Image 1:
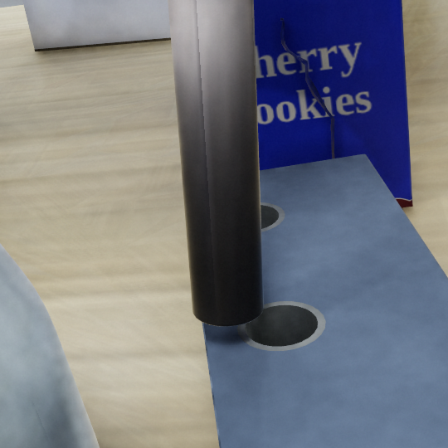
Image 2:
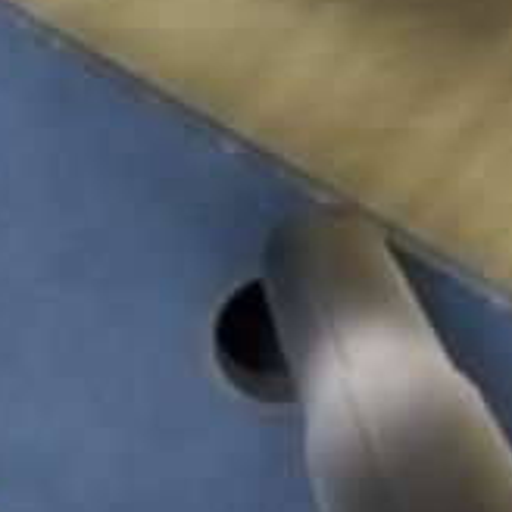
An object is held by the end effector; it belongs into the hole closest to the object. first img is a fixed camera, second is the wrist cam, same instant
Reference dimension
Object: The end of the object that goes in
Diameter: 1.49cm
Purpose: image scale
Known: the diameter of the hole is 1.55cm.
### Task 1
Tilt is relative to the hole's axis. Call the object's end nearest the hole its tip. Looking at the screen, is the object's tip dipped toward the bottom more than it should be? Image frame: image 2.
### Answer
No
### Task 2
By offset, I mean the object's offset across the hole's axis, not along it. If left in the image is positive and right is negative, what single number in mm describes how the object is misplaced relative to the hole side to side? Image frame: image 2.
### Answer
-4.8 mm
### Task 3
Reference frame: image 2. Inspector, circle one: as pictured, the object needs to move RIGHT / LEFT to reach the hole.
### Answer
Left
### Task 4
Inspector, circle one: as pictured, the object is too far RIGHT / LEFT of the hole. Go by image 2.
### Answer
Right
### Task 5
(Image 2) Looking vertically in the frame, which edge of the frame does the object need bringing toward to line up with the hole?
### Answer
The bottom edge
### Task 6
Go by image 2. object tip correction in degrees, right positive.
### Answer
3
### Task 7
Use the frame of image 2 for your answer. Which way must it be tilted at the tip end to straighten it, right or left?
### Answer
right
